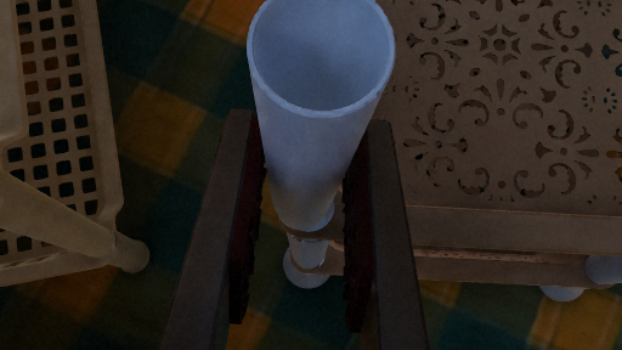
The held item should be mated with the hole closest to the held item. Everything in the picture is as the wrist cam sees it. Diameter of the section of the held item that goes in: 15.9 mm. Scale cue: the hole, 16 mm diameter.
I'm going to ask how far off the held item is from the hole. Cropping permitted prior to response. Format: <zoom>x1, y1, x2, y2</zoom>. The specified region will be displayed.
<zoom>230, 130, 370, 270</zoom>
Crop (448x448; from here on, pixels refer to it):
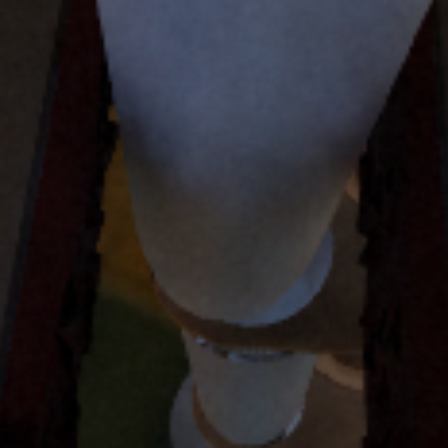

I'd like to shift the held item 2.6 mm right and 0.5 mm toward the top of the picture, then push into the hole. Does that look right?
Yes. It's already straight, so go ahead.

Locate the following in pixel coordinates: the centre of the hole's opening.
(251,243)

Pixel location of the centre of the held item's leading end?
(225,244)

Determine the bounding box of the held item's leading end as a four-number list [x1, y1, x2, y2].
[147, 167, 302, 321]

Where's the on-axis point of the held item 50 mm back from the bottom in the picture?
(240,133)

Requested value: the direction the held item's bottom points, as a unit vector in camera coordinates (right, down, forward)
[-0.04, 0.21, 0.98]

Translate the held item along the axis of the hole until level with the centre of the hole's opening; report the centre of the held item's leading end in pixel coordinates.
(225,248)

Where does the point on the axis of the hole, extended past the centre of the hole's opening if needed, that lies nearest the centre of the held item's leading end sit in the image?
(251,238)
